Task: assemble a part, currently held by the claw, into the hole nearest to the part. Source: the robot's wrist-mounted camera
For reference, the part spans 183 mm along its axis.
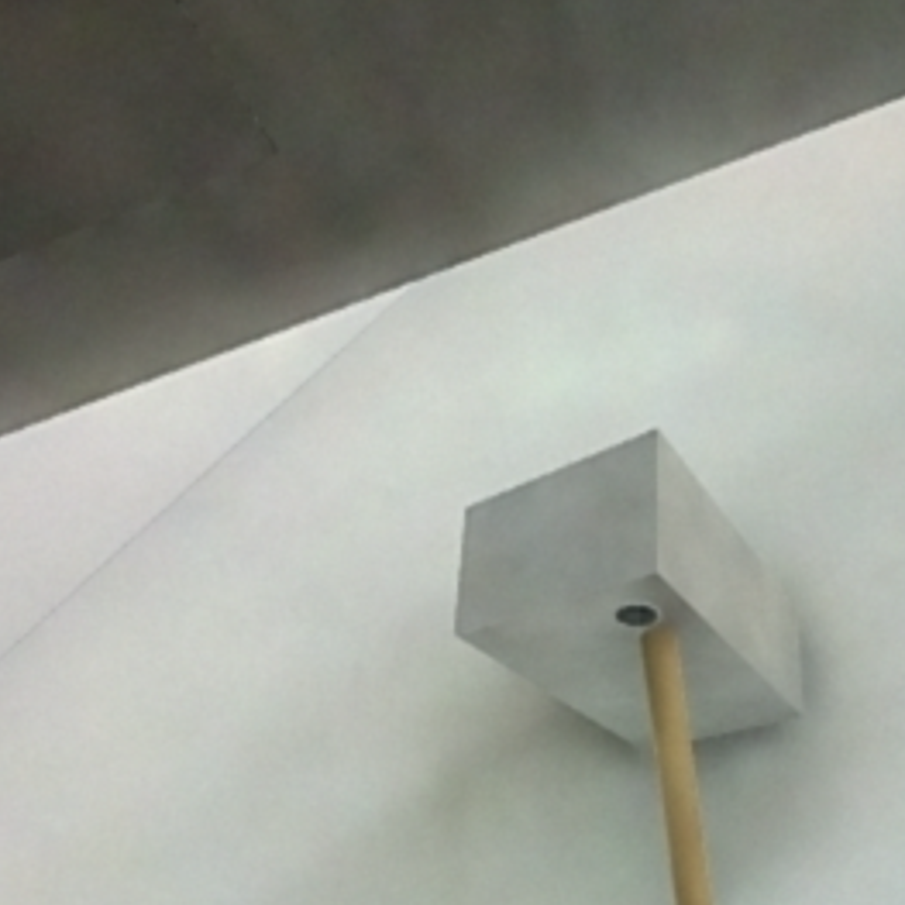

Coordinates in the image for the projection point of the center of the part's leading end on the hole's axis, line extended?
x=636, y=625

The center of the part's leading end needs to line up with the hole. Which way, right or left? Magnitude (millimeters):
left, 3.8 mm

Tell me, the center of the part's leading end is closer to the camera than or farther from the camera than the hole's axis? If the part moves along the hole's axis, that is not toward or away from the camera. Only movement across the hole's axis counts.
farther

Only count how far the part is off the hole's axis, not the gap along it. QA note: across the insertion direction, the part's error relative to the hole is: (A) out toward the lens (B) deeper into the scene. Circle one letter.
B

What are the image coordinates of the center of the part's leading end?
x=657, y=636

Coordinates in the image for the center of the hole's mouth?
x=636, y=615

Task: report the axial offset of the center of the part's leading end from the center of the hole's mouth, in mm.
2.0 mm

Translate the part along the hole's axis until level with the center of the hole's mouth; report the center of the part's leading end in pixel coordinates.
x=657, y=626

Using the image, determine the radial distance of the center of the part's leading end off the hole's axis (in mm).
5.4 mm
